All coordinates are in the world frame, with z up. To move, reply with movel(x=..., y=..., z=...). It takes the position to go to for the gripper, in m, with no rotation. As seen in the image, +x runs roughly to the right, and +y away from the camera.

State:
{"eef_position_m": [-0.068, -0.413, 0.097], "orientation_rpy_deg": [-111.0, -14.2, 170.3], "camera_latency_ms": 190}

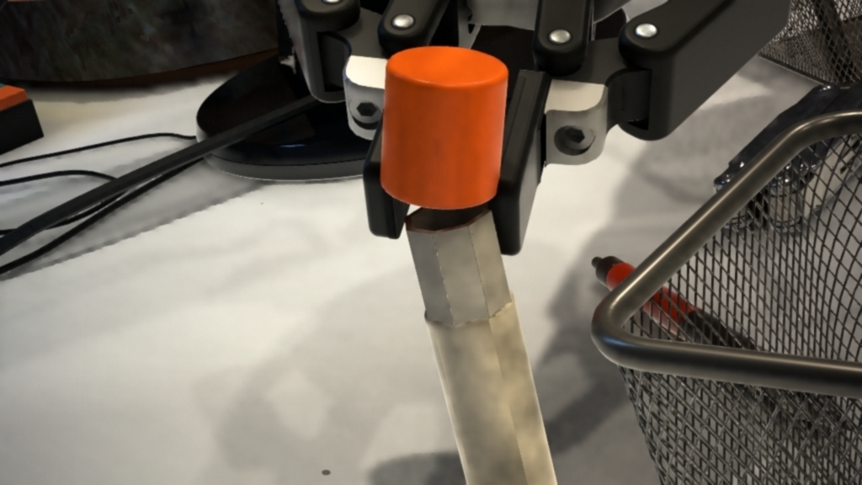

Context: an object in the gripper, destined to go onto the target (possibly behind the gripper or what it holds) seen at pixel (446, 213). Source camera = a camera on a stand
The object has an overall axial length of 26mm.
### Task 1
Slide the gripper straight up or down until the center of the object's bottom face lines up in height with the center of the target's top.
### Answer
movel(x=-0.068, y=-0.413, z=0.091)
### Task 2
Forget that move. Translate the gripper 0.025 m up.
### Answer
movel(x=-0.068, y=-0.413, z=0.122)
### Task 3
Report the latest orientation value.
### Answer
[-111.0, -14.2, 170.3]
